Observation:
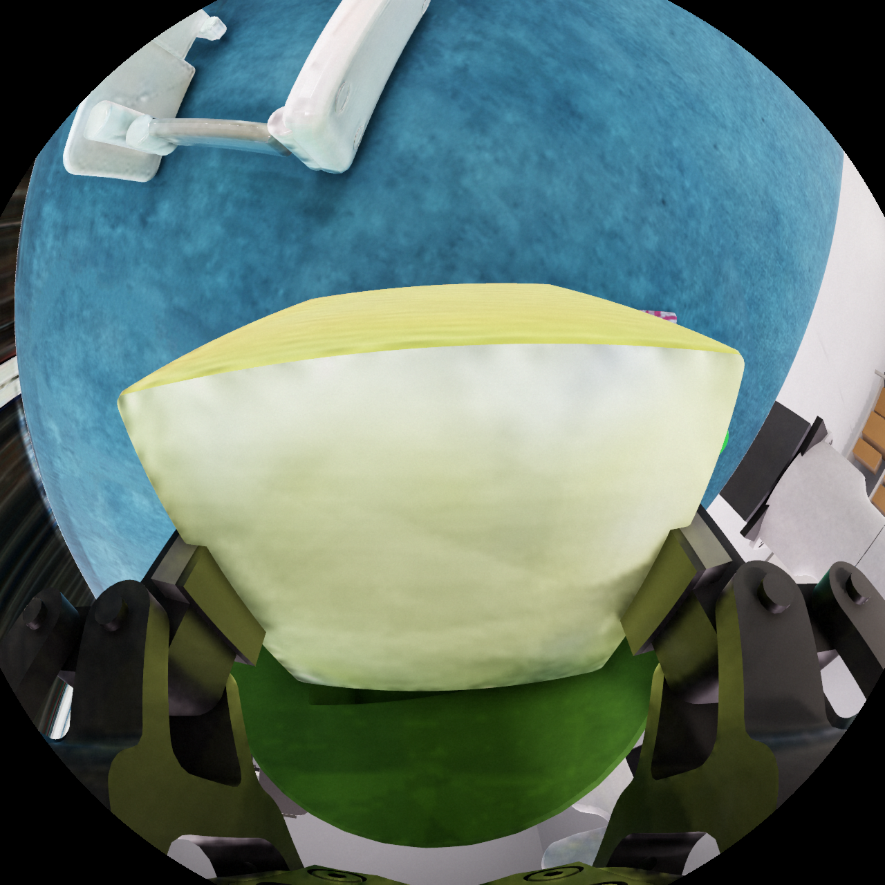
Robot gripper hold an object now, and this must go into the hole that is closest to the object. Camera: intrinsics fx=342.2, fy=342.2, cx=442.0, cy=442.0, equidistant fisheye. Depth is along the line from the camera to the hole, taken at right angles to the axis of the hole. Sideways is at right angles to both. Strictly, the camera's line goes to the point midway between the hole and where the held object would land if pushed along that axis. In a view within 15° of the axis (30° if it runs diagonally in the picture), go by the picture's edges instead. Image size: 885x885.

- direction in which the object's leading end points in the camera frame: [0.06, 0.86, 0.50]
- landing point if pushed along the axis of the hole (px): (455, 593)
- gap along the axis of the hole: 11.2 mm
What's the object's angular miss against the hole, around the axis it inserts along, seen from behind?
5 degrees clockwise
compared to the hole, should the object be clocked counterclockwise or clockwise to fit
counterclockwise
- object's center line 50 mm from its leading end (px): (434, 407)
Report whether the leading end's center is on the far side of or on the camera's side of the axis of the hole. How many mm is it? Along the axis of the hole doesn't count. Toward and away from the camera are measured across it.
camera's side, 7.2 mm
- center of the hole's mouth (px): (419, 590)
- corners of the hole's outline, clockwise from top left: (331, 536), (502, 492), (567, 662), (308, 705)
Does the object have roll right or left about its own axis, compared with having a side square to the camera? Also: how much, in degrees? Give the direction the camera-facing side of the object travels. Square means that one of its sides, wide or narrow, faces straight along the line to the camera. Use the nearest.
left, 2°
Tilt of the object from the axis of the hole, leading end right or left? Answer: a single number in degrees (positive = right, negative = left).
-11
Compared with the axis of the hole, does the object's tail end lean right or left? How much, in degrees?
right, 11°
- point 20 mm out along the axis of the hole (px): (397, 552)
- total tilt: 12°
